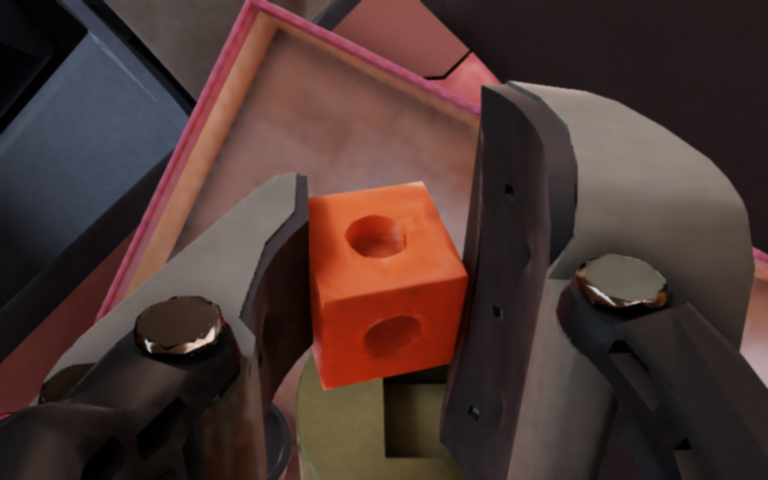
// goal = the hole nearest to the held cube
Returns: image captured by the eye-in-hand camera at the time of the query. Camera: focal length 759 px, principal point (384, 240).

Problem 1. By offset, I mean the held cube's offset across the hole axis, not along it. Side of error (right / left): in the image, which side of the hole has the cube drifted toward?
Left

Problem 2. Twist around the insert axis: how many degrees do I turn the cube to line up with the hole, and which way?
15°, clockwise

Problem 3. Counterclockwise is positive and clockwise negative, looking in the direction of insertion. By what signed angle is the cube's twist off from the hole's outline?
+15°

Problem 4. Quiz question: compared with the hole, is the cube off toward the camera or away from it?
Toward it

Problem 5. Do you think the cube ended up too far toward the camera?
Yes

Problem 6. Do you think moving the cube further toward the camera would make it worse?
Yes

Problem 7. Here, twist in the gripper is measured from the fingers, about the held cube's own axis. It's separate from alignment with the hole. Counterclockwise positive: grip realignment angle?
-15°

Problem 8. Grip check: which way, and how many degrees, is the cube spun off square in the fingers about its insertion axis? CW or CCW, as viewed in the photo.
CCW 15°

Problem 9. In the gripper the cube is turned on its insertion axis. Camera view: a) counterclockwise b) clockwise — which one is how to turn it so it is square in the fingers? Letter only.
b
